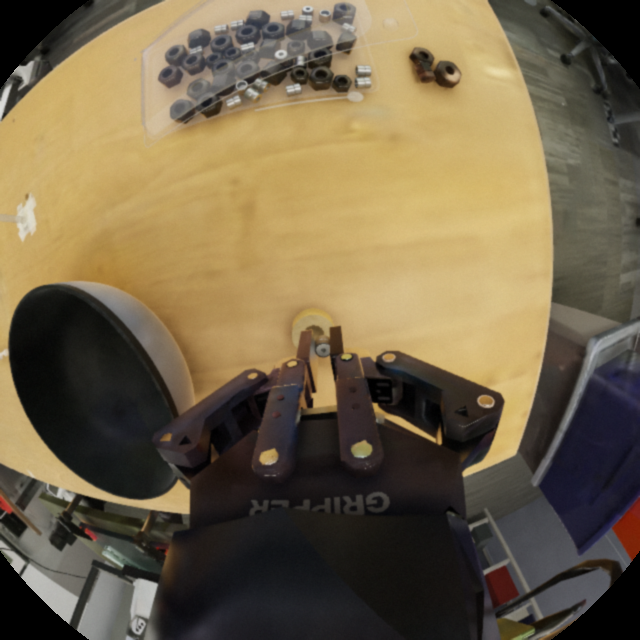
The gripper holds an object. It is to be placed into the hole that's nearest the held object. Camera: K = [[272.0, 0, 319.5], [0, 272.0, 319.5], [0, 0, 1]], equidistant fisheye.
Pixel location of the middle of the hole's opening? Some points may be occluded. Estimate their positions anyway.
(313, 335)

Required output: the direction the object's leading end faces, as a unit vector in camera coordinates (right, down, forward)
[0.00, -0.38, 0.92]

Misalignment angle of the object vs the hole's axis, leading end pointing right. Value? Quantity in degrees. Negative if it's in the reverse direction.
+3

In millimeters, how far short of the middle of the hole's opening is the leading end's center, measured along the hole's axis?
22.8 mm

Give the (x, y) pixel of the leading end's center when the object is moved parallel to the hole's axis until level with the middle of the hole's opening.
(321, 329)

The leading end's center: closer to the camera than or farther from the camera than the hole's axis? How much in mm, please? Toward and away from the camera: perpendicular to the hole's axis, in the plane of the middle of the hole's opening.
3.9 mm closer

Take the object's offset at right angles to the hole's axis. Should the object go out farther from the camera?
Yes
